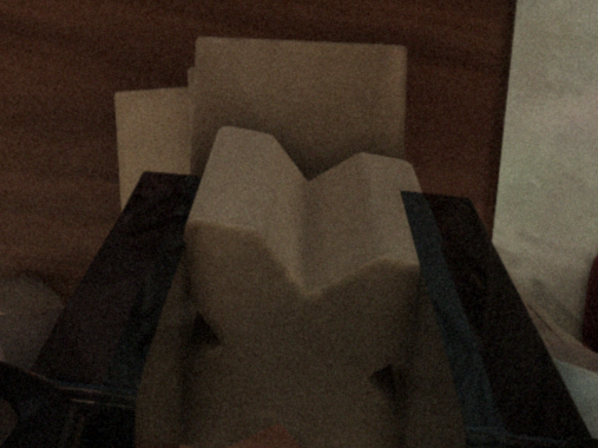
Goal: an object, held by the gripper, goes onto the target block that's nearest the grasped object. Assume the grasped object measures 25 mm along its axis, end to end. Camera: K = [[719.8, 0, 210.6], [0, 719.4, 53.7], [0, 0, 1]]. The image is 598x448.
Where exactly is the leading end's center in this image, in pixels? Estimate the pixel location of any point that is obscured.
(297, 230)
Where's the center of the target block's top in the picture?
(296, 145)
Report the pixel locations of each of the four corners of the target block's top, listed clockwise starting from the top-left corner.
(194, 34), (409, 43), (402, 259), (184, 246)
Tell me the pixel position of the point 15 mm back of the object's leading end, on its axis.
(295, 299)
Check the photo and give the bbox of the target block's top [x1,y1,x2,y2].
[184, 34, 409, 259]
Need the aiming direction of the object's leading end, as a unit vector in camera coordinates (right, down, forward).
[0.13, -0.24, 0.96]
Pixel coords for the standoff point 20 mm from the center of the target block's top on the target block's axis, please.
(306, 158)
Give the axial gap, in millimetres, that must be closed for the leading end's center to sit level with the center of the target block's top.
Unclear when looking along the axis: about 6 to 17 mm. A side view would help.
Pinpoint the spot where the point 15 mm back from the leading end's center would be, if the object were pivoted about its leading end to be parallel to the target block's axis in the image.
(305, 258)
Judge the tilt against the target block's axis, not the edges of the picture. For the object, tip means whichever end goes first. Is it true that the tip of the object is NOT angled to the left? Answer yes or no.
yes
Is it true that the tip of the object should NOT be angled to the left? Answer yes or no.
no
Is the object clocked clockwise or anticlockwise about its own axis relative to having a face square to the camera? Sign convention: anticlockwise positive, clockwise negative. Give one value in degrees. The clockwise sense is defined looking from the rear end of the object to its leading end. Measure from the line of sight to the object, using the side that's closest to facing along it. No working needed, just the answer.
-9
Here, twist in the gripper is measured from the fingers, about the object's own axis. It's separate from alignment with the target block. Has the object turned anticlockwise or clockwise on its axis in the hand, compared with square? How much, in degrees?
7° clockwise
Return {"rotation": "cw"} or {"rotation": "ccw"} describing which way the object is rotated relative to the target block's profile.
{"rotation": "cw"}
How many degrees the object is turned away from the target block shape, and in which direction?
8° clockwise
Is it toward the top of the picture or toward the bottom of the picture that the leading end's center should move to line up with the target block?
Up
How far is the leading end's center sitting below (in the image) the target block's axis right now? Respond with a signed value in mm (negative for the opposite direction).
10.0
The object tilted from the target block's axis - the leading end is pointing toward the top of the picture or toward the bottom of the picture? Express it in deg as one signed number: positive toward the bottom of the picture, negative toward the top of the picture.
-17
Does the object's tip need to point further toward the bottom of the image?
Yes
